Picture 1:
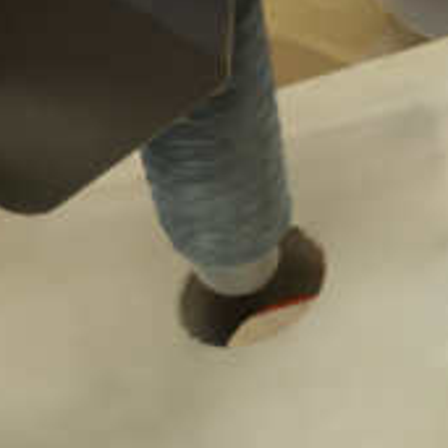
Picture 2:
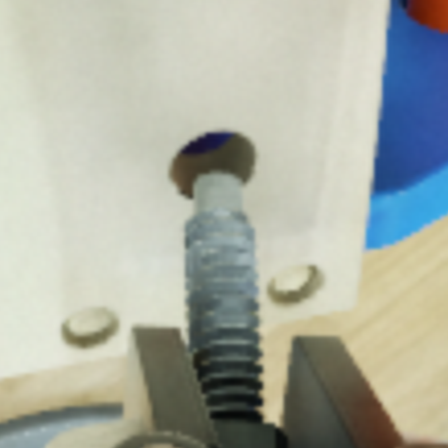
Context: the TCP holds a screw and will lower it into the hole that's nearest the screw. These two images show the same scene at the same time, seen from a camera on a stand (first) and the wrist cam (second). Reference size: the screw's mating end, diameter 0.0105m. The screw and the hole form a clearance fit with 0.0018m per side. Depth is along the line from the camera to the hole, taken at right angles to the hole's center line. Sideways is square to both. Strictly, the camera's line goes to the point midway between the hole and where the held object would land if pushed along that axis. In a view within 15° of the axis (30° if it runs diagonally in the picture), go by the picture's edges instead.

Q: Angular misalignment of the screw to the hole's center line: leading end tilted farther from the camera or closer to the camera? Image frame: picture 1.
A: Farther
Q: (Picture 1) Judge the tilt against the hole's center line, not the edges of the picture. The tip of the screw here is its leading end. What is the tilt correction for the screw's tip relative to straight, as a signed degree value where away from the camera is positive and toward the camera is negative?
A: -16°
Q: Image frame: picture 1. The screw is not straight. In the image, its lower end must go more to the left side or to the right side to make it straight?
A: right
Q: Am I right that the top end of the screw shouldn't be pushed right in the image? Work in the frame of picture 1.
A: Yes
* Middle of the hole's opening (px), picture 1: (250, 284)
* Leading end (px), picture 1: (237, 262)
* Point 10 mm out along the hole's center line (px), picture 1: (207, 209)
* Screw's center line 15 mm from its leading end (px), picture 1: (215, 160)
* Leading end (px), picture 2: (217, 183)
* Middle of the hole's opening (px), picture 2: (214, 166)
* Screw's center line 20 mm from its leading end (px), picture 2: (222, 302)
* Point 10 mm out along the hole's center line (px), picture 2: (231, 211)
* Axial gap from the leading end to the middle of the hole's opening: 3.6 mm
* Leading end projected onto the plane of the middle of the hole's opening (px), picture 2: (211, 167)
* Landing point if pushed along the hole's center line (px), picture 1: (251, 288)
